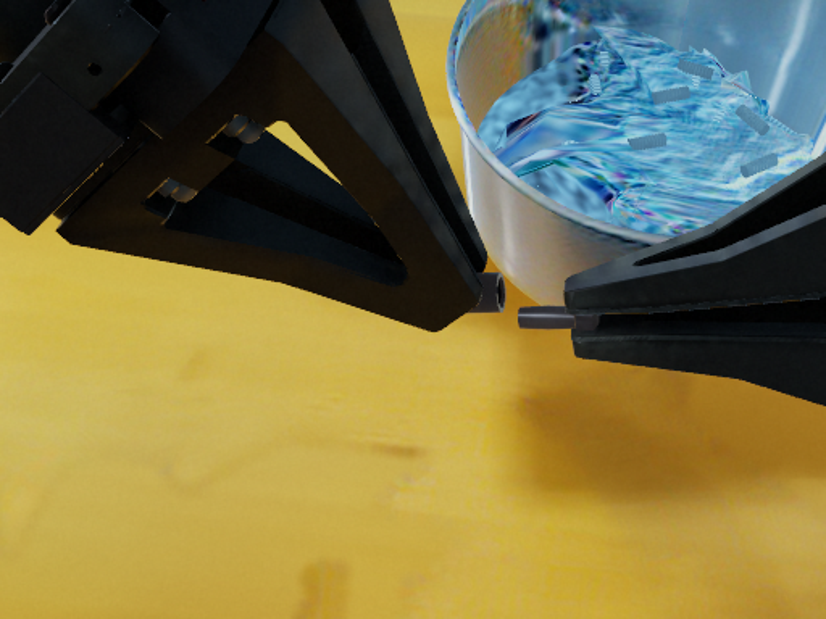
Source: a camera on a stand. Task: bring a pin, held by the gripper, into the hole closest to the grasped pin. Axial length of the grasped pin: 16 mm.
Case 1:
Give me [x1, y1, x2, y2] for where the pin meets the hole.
[450, 250, 630, 430]
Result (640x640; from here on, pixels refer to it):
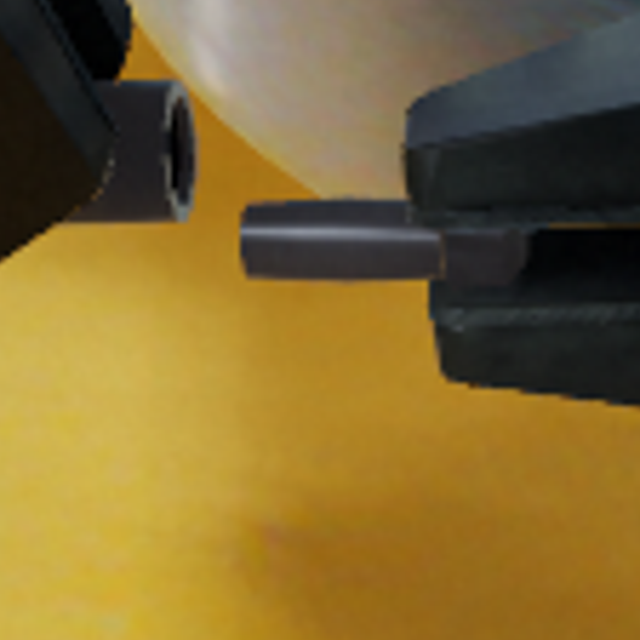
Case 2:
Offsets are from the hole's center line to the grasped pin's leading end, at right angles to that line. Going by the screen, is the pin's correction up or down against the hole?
The correction is up on the screen.
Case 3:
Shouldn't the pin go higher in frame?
Yes
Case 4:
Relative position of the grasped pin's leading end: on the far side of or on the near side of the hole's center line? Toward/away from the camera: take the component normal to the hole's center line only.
far side
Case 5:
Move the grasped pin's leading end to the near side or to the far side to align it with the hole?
near side
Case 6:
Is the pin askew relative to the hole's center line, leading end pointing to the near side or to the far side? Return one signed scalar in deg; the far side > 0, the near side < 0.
4
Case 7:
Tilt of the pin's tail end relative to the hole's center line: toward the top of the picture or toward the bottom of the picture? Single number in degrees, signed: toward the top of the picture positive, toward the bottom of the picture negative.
-1
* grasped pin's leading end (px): (250, 241)
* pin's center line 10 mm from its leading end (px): (414, 239)
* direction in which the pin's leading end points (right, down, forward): [-0.94, 0.01, 0.35]
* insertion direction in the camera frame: [-0.96, 0.03, 0.29]
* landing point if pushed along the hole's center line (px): (192, 242)
